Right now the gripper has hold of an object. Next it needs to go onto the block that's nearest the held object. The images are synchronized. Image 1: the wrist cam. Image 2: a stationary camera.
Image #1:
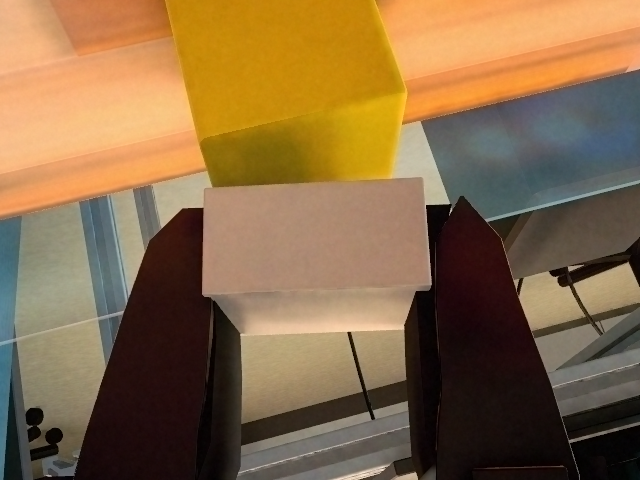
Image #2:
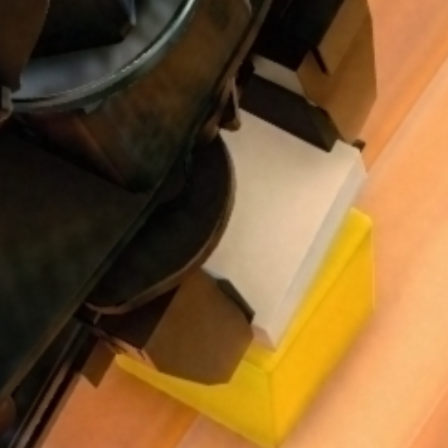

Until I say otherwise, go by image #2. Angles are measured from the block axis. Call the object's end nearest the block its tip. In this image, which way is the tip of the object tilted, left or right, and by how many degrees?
Right, 5 degrees
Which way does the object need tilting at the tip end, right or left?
Left
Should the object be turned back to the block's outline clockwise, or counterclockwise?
clockwise
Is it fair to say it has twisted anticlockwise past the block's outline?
Yes
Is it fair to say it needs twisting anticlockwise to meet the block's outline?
No
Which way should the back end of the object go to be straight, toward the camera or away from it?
Away from the camera, by 13°.
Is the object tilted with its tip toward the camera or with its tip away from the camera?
It's tilted 13° with its tip away from the camera.
